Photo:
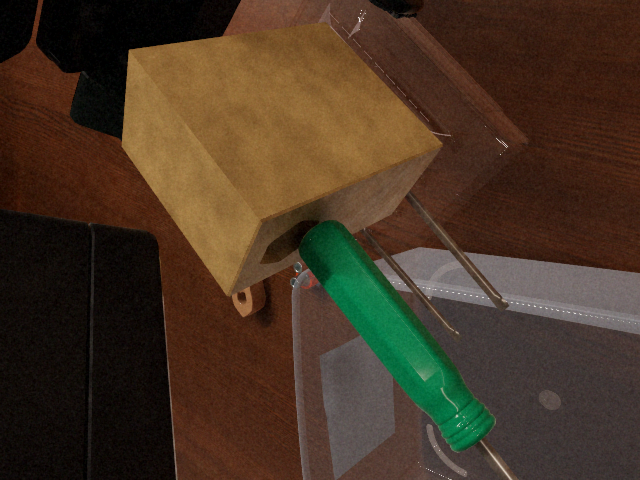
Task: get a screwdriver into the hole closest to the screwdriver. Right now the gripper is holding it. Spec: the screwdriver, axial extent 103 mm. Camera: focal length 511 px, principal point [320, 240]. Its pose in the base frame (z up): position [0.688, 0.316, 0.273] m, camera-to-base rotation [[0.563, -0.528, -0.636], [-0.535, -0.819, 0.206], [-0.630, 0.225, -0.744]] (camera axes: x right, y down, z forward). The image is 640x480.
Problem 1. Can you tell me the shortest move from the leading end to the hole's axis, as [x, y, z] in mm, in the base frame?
[-4.3, -0.5, 3.8]
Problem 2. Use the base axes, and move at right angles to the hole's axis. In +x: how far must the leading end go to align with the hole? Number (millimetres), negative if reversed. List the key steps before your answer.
Move right ≈ -5.7 mm, along [0.75, 0.09, -0.65]
Move away from the camera ≈ -0.1 mm, along [-0.65, -0.08, -0.76]
x: -5.7 × 0.75 + -0.1 × -0.65 = -4.2 mm
Final answer: -4.2
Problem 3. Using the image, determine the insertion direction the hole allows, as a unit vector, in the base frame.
[-0.12, 0.99, 0.00]
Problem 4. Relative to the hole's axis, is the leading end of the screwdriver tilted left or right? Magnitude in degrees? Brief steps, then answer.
Leading end at [314, 230]
50 mm back along its center line: [468, 426]
If it were straight, that would be at [470, 425]
The difference has a component of 2.6 px left
At about 5.22 px/mm, that's 2.6 / 5.22 = 0.5 mm
Its rear end leans asin(0.5 / 50) = 1° that way, so its leading end points right
Final answer: right, 1°
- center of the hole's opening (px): [289, 242]
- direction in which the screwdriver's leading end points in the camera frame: [-0.59, -0.75, 0.28]
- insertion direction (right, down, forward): [-0.60, -0.75, 0.28]
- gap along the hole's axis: 1.4 mm
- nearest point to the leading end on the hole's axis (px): [293, 247]
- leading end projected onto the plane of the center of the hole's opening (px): [310, 226]
